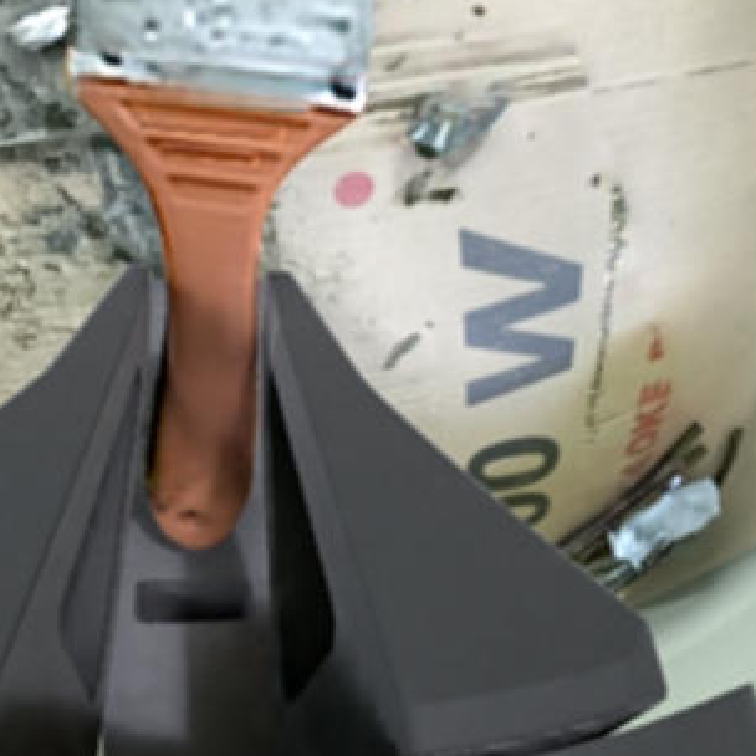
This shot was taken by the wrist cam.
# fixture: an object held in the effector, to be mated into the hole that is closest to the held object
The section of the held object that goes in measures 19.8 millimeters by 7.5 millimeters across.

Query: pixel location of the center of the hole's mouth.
[193, 600]
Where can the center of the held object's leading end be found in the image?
[195, 537]
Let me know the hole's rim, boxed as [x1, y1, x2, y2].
[133, 577, 255, 623]
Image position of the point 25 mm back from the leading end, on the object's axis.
[198, 463]
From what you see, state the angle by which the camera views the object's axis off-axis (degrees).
34
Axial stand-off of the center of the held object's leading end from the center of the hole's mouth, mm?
5.6 mm
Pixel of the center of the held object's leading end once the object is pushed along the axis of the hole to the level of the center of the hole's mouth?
[194, 551]
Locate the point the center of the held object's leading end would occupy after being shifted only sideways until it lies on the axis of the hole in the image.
[194, 587]
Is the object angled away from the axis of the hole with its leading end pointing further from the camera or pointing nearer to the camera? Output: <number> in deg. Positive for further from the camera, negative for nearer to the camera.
-1
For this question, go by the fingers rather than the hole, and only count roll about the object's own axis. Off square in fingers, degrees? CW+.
+6°
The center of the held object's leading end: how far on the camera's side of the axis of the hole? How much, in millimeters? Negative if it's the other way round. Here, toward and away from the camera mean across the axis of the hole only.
-12.5
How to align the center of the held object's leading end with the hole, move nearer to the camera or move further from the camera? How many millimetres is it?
12.5 mm nearer
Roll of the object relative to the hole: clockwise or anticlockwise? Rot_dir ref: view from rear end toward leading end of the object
clockwise
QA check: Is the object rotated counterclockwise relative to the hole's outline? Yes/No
No
